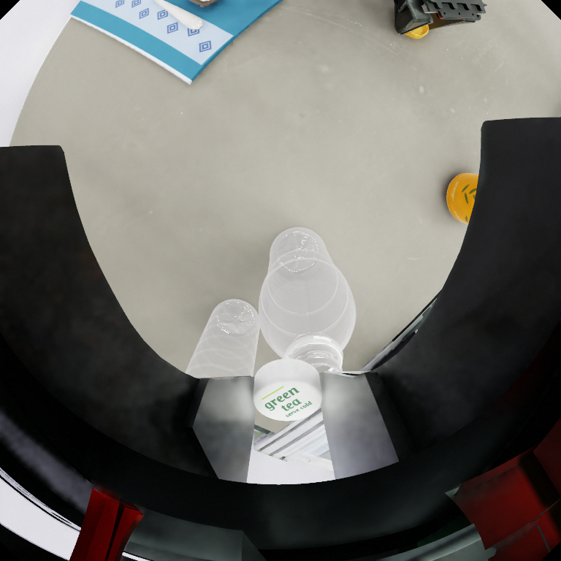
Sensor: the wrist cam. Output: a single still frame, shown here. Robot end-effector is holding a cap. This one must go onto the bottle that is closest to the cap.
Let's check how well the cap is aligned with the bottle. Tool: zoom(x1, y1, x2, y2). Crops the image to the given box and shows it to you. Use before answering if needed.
zoom(180, 310, 380, 510)
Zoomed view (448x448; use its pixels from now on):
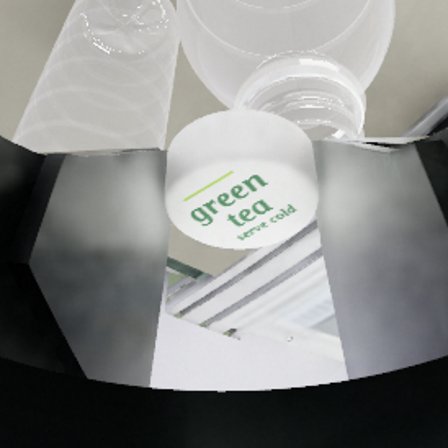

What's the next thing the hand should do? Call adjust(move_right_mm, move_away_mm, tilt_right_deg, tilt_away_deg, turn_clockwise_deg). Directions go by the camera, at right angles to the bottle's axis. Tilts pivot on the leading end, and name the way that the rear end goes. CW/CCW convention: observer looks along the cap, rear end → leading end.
adjust(14.0, 6.2, -1, -2, 0)
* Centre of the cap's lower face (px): (240, 162)
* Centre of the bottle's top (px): (306, 160)
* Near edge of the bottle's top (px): (305, 118)
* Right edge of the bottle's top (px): (362, 154)
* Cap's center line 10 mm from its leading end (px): (241, 199)
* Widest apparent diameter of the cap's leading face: 147 px
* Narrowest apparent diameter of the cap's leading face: 98 px
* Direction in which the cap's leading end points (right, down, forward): [-0.01, -0.42, 0.91]
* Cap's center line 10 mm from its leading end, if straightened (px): (240, 198)
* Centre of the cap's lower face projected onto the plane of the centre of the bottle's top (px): (240, 145)
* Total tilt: 1.9°
